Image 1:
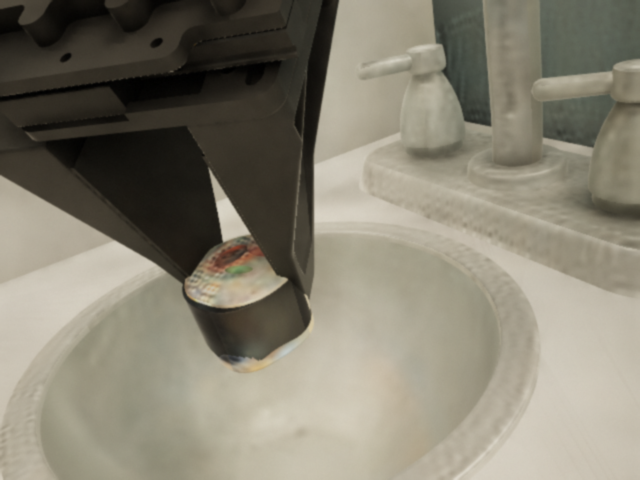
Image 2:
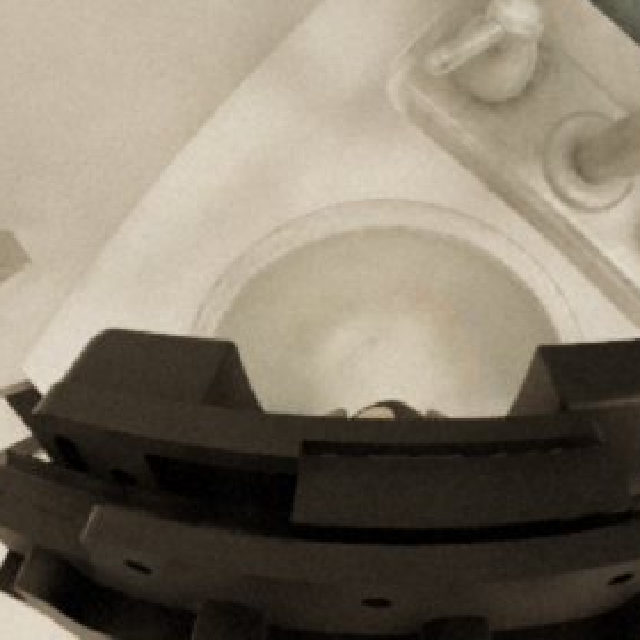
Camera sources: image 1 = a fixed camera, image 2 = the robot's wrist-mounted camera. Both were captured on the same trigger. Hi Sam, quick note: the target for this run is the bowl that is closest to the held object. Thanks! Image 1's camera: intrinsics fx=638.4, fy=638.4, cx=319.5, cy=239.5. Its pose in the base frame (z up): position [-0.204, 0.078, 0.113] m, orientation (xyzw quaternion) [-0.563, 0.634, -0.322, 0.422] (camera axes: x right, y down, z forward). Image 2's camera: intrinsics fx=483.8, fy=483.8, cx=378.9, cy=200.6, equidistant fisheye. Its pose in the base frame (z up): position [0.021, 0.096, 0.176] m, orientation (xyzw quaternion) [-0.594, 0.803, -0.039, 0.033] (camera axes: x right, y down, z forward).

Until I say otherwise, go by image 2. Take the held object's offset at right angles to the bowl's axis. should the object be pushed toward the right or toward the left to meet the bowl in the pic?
toward the left
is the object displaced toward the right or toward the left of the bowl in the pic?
toward the right
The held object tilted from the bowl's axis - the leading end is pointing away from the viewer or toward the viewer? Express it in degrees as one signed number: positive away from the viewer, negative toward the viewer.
-8
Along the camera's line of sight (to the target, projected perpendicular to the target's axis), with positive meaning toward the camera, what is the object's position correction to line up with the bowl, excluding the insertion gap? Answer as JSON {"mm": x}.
{"mm": 6.8}
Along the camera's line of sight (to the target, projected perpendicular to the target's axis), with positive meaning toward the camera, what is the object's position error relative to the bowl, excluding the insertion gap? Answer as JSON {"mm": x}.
{"mm": -6.8}
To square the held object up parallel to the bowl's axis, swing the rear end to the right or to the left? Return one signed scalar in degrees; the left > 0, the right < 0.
-1
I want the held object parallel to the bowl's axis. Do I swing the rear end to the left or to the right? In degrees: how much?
1 degree right
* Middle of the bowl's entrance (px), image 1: (267, 333)
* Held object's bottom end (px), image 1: (261, 334)
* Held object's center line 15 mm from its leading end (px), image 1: (247, 295)
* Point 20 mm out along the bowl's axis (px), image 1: (253, 278)
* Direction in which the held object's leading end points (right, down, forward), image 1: [0.22, 0.81, 0.54]
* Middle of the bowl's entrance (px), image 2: (385, 416)
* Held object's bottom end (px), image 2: (390, 437)
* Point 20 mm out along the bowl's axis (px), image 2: (385, 436)
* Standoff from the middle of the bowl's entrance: 4.8 mm
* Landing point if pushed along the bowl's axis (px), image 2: (390, 432)
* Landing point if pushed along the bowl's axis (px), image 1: (265, 347)
